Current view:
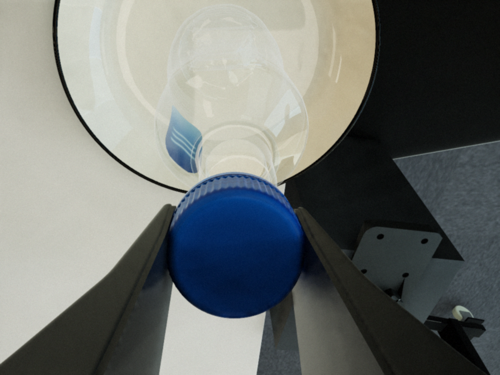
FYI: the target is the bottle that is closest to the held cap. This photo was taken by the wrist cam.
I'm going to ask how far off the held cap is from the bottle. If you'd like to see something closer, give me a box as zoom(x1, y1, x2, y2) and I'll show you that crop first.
zoom(110, 75, 410, 375)
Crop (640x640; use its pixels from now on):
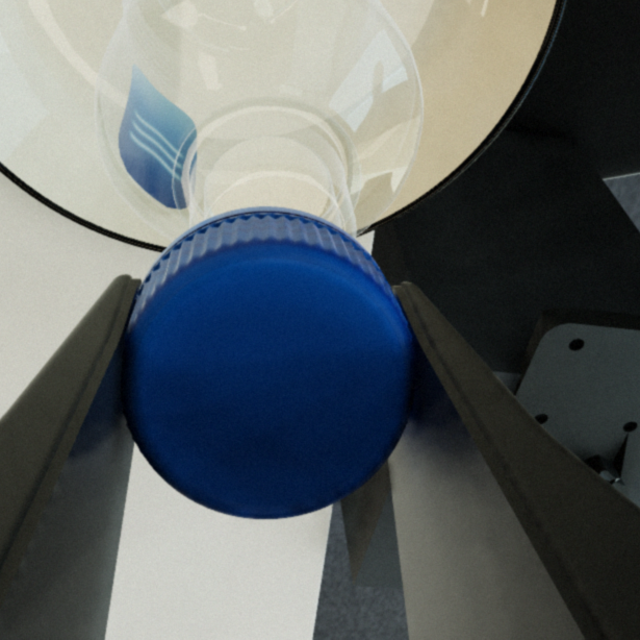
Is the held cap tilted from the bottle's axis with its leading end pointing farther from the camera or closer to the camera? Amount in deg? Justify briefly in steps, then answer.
Leading end at x=265, y=336
10 mm back along its center line: x=267, y=367
If it were straight, that would be at x=269, y=394
The difference has a component of 23.6 px closer to the camera
At about 6.66 px/mm, that's 23.6 / 6.66 = 3.5 mm
Its tail end leans asin(3.5 / 10) = 20° that way, so its leading end points farther from the camera
Answer: 20 deg farther
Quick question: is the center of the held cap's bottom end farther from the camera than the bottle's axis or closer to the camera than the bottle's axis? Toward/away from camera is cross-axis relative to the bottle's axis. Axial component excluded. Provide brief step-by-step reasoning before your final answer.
Leading end at x=265, y=336, bottle at x=273, y=237
Gap along the axis ≈ 34.9 mm
Pushed straight on, it lands at x=252, y=186
Its miss has a component of 53.6 px closer to the camera
Scale that way ≈ 5.42 px/mm
Offset = 53.6 / 5.42 = 9.9 mm
Answer: Closer
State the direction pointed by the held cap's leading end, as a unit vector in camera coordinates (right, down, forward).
[-0.07, -0.24, 0.97]
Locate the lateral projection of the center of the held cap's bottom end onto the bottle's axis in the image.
x=290, y=393
